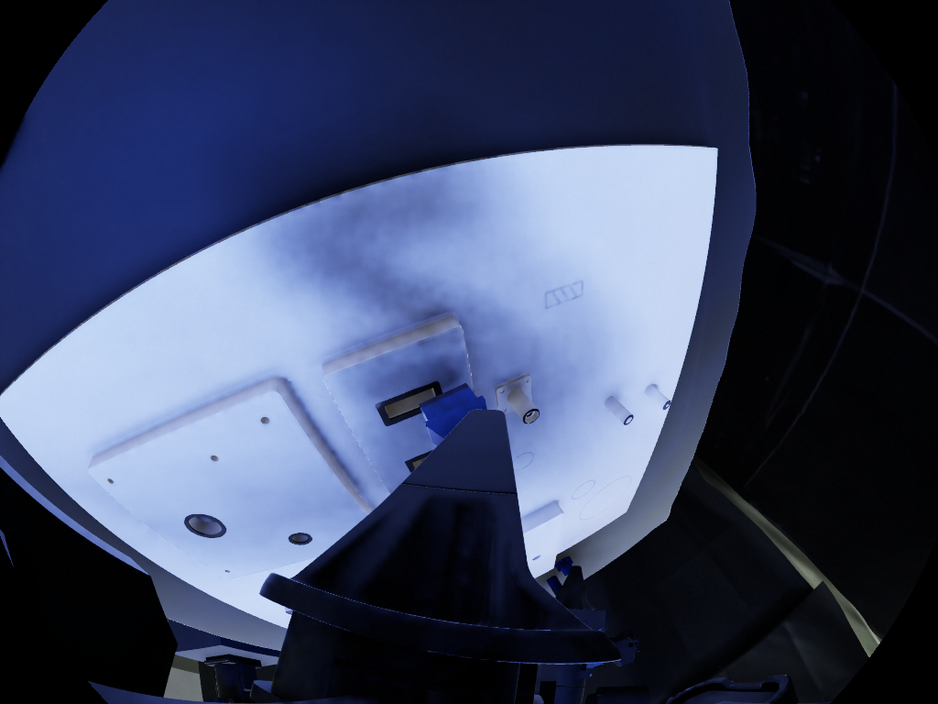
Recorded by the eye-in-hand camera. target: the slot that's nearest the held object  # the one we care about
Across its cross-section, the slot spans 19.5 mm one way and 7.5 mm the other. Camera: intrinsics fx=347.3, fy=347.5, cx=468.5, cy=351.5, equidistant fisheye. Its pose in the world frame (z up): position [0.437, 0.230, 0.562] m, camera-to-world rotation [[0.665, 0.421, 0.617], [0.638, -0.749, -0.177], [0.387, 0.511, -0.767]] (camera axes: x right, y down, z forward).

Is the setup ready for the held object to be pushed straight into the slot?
Not yet. Tilt the held object's back end 3° left and 5° to the near side, pivoting on its leading end. Shift the held object 11.5 mm left. Then guide it straight in.
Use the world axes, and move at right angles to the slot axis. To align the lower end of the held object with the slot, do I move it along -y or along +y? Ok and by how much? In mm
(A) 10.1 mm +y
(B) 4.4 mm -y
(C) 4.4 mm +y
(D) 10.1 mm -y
D
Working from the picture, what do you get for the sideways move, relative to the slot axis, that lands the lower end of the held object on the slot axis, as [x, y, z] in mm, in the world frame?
[-5.6, -10.1, 0.0]
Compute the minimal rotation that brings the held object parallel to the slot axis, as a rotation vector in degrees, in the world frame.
[0, -6, 0]
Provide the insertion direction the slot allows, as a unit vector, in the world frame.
[0.00, 0.00, -1.00]
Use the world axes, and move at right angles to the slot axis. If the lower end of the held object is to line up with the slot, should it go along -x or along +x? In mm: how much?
5.6 mm -x
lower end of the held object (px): (444, 399)
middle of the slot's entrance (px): (411, 404)
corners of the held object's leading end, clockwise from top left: (418, 404), (466, 382), (468, 394), (423, 415)
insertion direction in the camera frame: [-0.39, -0.51, 0.77]
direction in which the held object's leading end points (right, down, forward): [-0.45, -0.55, 0.70]
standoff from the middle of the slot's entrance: 5.7 mm
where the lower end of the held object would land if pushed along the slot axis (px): (439, 389)
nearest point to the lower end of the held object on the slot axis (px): (415, 414)
